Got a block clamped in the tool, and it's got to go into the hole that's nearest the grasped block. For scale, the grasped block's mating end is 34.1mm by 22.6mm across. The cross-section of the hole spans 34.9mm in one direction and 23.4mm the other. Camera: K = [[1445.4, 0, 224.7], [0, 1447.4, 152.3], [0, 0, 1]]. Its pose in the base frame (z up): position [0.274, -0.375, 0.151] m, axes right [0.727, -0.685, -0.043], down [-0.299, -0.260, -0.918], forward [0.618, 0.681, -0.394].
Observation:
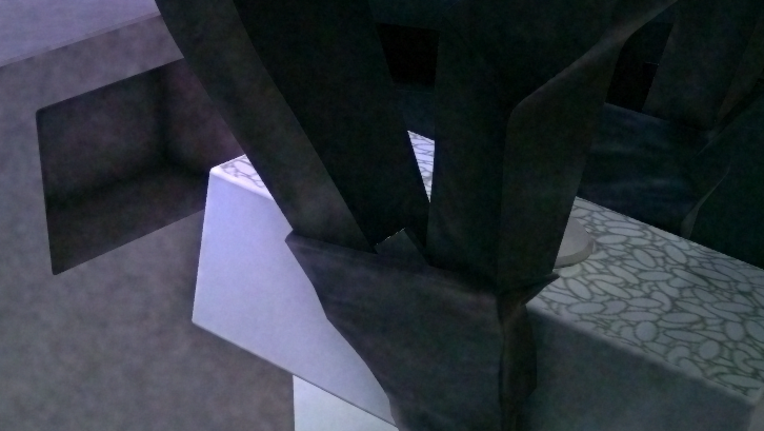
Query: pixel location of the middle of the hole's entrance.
(147, 154)
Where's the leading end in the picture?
(274, 211)
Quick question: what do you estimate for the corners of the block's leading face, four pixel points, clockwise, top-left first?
(207, 167), (353, 108), (331, 248), (188, 324)
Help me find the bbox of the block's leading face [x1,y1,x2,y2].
[188, 108, 353, 324]
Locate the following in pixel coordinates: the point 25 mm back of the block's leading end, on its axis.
(430, 278)
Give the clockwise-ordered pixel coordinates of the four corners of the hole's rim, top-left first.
(34, 110), (237, 38), (244, 191), (52, 276)
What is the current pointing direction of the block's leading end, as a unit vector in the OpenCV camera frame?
[-0.79, -0.32, 0.53]
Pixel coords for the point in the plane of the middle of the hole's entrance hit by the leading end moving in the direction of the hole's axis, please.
(217, 188)
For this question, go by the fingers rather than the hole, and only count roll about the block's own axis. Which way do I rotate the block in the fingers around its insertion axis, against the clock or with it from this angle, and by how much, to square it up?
Against the clock, 7°
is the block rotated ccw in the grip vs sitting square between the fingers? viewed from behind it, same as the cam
no
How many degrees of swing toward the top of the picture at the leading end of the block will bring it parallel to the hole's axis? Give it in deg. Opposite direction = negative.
-1
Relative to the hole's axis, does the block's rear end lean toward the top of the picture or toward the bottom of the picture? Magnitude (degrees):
Down, 1°
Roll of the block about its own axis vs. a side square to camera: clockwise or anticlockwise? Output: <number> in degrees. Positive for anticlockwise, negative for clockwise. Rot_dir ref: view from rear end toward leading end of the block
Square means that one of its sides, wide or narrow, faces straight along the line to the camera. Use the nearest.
29
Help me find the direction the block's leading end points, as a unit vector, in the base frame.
[-0.15, 0.98, 0.12]
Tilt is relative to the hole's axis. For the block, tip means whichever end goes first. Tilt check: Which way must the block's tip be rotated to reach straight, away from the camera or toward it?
The tip must be rotated 11° away from the camera.
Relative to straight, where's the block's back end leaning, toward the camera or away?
It's leaning away from the camera.
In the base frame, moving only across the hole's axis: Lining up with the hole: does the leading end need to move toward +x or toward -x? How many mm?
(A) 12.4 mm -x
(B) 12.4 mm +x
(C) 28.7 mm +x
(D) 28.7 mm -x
A
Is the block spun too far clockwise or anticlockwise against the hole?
clockwise
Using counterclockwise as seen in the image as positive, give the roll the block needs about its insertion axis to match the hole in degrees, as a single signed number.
7
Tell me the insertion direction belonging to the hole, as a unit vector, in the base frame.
[0.00, 1.00, 0.00]
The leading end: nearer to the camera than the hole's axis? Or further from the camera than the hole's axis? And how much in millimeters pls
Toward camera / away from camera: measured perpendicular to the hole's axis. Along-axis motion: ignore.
Further, 15.5 mm
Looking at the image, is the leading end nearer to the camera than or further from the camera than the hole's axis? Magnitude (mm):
Further, 15.5 mm
